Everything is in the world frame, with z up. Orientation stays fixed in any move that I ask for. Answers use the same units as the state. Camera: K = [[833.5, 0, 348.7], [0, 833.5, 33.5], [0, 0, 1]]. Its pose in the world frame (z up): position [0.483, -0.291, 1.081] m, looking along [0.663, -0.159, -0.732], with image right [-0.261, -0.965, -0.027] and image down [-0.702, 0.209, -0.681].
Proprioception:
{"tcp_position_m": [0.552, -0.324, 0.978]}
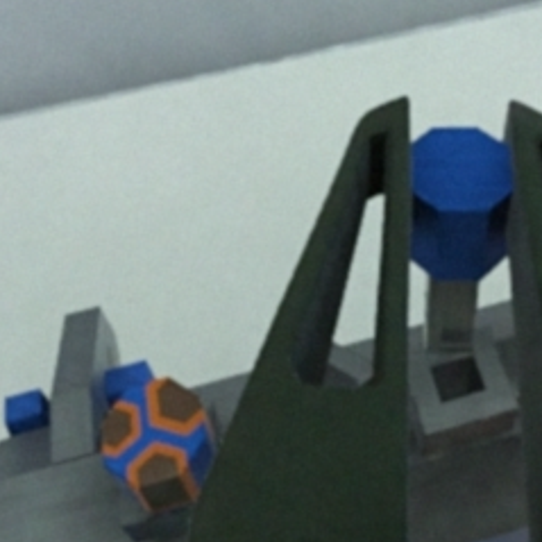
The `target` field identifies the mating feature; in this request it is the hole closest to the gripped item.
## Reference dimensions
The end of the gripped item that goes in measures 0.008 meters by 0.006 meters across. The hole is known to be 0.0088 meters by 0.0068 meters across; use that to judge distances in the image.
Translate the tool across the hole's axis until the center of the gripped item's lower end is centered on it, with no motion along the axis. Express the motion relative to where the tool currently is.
[-0.002, -0.002, 0.000]
